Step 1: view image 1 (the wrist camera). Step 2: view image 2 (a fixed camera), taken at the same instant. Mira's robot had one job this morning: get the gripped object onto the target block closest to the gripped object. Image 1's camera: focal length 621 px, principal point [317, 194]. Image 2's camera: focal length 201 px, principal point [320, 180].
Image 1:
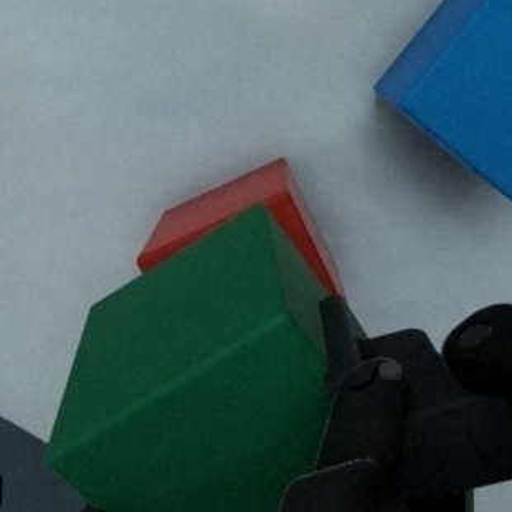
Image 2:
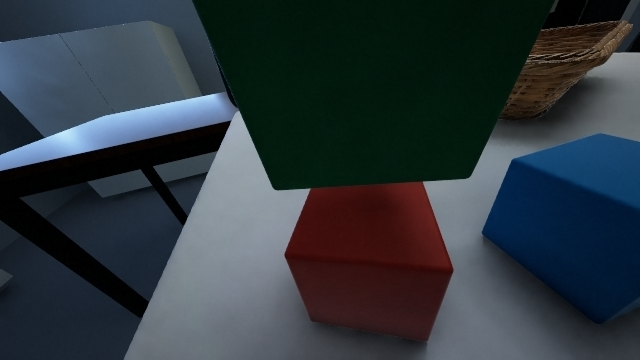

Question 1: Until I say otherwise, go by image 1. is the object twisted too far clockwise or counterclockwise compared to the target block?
counterclockwise

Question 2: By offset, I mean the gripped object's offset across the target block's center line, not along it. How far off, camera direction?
4.7 mm too close to the camera.

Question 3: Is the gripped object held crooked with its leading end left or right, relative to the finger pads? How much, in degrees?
0 deg

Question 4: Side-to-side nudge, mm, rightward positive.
4.1 mm

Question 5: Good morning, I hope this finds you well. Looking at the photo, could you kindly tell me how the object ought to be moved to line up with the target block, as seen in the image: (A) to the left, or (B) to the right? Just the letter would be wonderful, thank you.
B

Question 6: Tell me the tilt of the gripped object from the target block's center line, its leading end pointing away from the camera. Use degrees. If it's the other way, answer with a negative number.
-6

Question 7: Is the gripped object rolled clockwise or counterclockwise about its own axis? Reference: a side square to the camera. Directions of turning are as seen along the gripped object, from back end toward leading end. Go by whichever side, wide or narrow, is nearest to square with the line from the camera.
Counterclockwise
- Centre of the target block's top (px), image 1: [247, 296]
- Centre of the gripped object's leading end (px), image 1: [230, 320]
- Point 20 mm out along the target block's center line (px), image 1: [245, 328]
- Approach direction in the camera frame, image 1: [-0.07, -0.26, 0.96]
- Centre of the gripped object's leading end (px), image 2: [358, 137]
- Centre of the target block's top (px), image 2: [362, 205]
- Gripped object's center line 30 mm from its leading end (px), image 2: [355, 31]
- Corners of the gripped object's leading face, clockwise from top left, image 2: [297, 114], [414, 100], [472, 181], [272, 193]
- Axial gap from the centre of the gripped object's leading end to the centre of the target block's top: 25.7 mm
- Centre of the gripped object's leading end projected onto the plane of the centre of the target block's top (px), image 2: [361, 195]
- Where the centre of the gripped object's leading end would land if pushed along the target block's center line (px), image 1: [235, 281]
